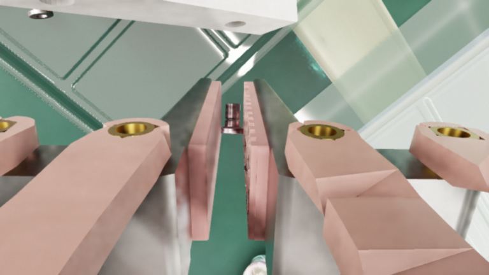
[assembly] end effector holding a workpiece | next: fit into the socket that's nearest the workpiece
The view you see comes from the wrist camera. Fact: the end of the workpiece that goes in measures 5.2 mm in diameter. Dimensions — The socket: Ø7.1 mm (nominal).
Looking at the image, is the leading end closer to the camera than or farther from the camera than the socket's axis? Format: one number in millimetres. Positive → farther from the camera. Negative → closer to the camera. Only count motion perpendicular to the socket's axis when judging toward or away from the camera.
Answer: 3.3
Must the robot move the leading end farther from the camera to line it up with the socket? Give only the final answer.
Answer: No
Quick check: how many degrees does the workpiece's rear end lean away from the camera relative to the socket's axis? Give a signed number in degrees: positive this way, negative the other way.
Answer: -5
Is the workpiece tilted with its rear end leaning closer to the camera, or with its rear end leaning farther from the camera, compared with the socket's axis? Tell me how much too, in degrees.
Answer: Closer, 5°
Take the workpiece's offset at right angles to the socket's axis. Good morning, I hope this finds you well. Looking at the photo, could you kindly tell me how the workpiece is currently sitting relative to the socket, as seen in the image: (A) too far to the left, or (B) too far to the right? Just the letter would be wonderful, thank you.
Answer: A
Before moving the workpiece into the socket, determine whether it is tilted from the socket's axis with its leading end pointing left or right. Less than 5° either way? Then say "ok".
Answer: Right
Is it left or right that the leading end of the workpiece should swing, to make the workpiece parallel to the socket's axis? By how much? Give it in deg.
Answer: Left, 7°
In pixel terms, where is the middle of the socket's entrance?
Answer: (235,24)
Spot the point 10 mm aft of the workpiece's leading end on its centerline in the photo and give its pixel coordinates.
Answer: (232,133)
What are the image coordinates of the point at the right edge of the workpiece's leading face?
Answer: (240,104)
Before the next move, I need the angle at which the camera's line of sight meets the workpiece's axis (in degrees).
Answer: 84°
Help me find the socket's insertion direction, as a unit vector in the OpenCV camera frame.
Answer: [-0.08, -0.99, -0.08]
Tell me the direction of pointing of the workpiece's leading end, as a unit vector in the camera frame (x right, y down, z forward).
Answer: [0.03, -1.00, 0.00]
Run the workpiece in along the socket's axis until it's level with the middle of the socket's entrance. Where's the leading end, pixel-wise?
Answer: (226,27)
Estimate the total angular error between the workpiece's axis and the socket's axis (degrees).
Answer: 8°
